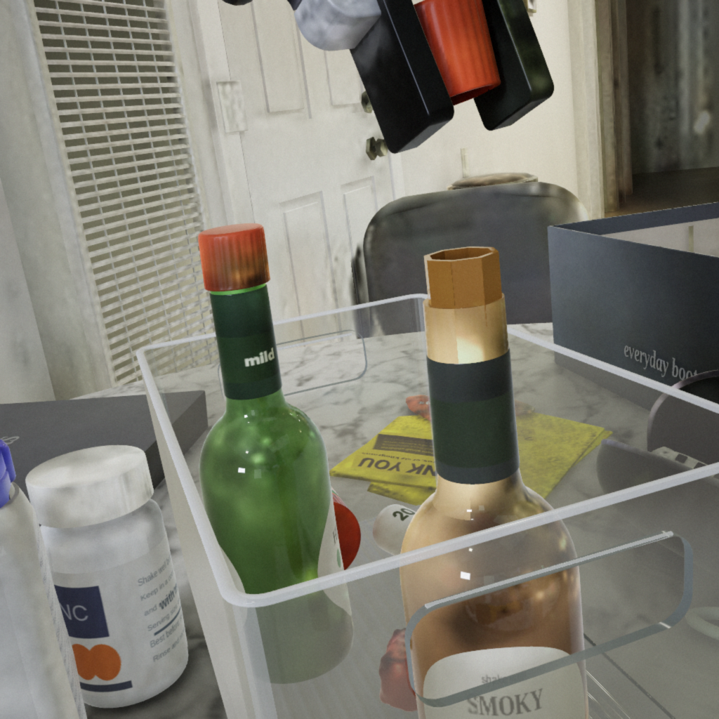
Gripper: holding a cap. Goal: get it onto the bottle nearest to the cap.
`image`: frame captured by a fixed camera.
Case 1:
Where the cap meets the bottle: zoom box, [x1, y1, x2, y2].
[300, 0, 710, 410]
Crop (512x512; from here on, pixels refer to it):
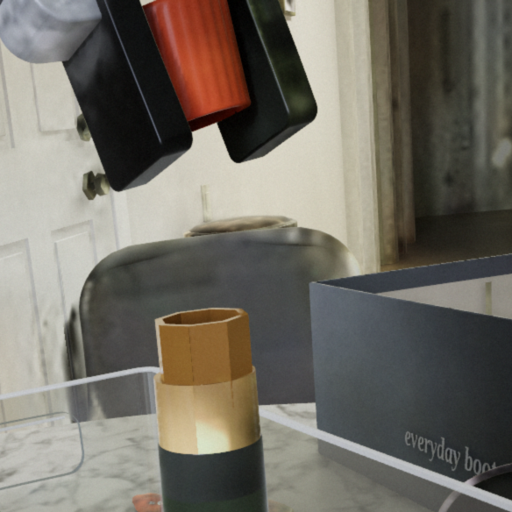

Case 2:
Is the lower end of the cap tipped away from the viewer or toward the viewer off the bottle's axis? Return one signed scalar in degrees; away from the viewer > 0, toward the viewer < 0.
-6

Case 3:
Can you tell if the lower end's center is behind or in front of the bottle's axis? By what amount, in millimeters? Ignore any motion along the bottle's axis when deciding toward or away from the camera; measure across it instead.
Behind, 2.2 mm

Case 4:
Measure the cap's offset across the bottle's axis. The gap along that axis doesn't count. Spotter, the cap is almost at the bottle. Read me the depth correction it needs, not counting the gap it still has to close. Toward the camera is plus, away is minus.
+2.2 mm

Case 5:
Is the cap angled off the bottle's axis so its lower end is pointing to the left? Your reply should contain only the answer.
No
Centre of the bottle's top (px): (200, 316)
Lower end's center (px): (191, 126)
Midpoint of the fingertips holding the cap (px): (216, 154)
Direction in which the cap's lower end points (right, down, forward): [0.32, 0.94, 0.15]
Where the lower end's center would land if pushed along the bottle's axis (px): (207, 314)
